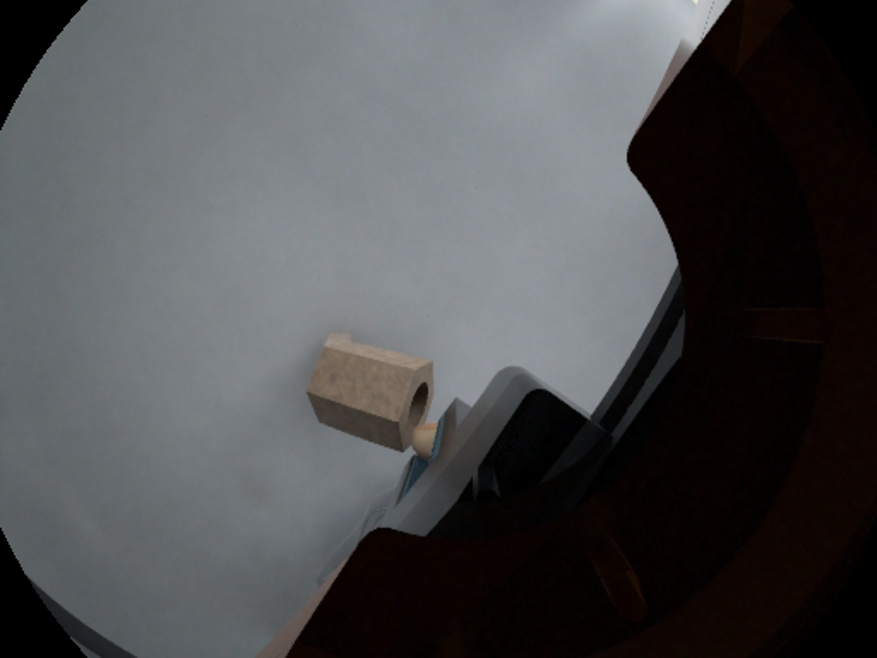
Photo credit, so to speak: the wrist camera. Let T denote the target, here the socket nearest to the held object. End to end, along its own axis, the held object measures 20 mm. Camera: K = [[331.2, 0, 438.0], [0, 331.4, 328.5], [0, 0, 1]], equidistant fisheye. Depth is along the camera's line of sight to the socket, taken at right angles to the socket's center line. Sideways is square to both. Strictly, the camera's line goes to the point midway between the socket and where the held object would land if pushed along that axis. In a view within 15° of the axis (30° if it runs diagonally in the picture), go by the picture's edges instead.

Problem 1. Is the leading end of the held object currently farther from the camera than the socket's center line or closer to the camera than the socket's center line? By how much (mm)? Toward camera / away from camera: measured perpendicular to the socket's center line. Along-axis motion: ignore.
Closer, 7.3 mm
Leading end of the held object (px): (412, 435)
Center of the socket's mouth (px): (418, 405)
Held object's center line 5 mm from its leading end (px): (426, 439)
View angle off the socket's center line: 73°
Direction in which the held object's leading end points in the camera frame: [-0.93, -0.18, 0.33]
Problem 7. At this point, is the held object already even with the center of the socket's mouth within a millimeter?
No
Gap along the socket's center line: 3.0 mm
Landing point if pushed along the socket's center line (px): (403, 432)
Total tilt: 2°
